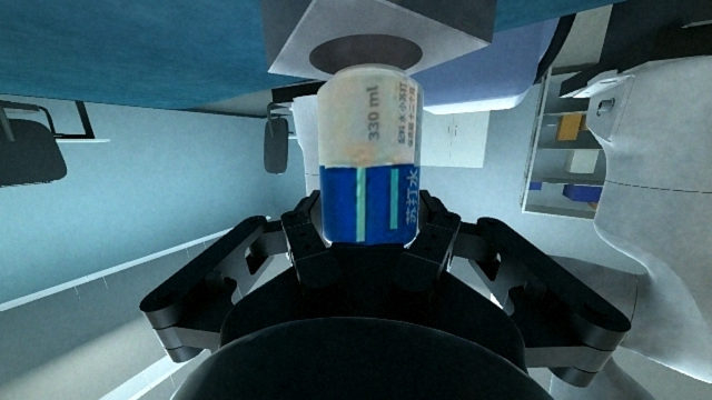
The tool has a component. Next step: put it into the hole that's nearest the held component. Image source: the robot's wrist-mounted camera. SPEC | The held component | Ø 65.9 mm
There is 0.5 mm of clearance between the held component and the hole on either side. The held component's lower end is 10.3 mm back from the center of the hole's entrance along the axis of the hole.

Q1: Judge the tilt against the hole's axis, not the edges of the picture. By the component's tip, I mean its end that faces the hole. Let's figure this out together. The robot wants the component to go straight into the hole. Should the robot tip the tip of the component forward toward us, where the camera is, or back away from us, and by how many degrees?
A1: Forward toward us, 5 degrees.

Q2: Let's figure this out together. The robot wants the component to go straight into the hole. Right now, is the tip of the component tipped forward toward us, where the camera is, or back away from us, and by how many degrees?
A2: Back away from us, 5 degrees.

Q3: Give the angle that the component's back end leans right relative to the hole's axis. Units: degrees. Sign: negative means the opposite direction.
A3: -1

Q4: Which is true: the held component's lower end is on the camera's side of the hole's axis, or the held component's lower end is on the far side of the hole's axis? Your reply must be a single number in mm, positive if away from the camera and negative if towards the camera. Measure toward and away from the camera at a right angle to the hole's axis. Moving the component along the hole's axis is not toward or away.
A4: +1.4
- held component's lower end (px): (369, 80)
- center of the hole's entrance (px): (365, 61)
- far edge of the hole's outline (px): (365, 77)
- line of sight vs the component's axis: 71°
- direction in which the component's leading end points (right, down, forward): [0.00, -0.99, -0.17]
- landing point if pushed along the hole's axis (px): (369, 61)
